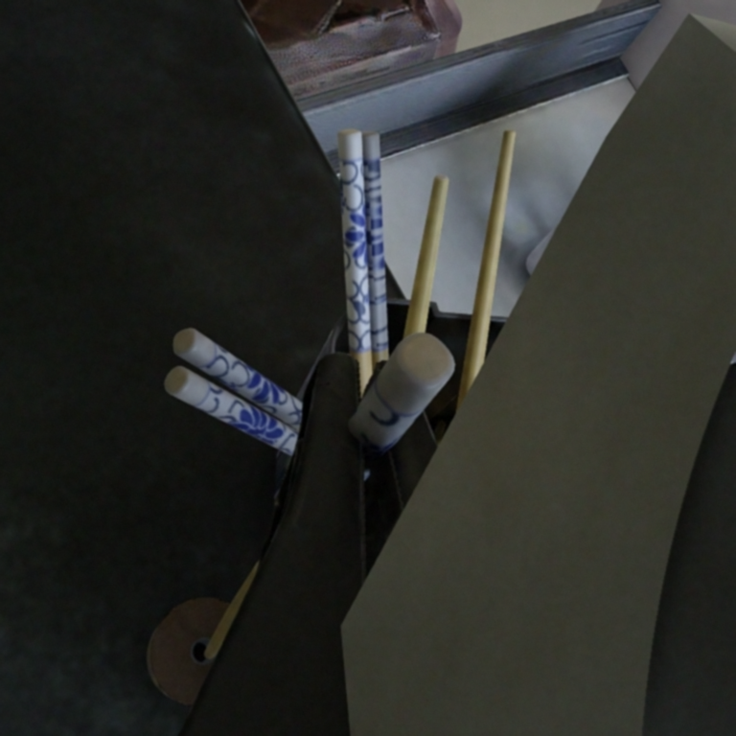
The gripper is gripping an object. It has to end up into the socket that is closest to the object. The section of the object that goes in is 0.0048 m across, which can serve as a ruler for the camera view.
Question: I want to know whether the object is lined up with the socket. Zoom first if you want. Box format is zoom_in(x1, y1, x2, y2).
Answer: zoom_in(140, 600, 240, 700)
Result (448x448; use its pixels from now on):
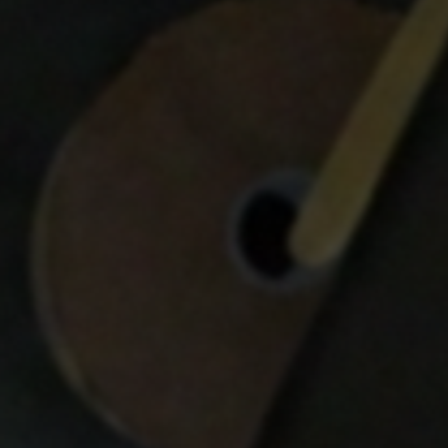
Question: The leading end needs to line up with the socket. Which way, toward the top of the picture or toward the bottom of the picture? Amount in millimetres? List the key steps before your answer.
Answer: Leading end at (311, 242), socket at (287, 230)
Gap along the axis ≈ 3.1 mm
Pushed straight in, it lands at (308, 243)
Its miss has a component of 13.4 px toward the bottom of the picture
Scale that way ≈ 13.3 px/mm
Offset = 13.4 / 13.3 = 1.0 mm
Final answer: Up, 1.0 mm
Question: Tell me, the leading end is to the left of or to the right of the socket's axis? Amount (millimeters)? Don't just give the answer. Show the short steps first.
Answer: Leading end at (311, 242), socket at (287, 230)
Gap along the axis ≈ 3.1 mm
Pushed straight in, it lands at (308, 243)
Its miss has a component of 22.1 px to the right
Scale that way ≈ 12.77 px/mm
Offset = 22.1 / 12.77 = 1.7 mm
Final answer: Right, 1.7 mm
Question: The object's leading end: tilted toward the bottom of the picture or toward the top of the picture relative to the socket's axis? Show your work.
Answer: Leading end at (311, 242)
50 mm back along its center line: (382, 145)
If it were straight, that would be at (378, 227)
The difference has a component of 82.0 px toward the top of the picture
At about 15.63 px/mm, that's 82.0 / 15.63 = 5.2 mm
Its tail end leans asin(5.2 / 50) = 6° that way, so its leading end points toward the bottom of the picture
Final answer: Down
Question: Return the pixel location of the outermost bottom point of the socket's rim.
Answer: (283, 281)
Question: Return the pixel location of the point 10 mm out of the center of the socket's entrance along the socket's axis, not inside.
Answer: (297, 227)
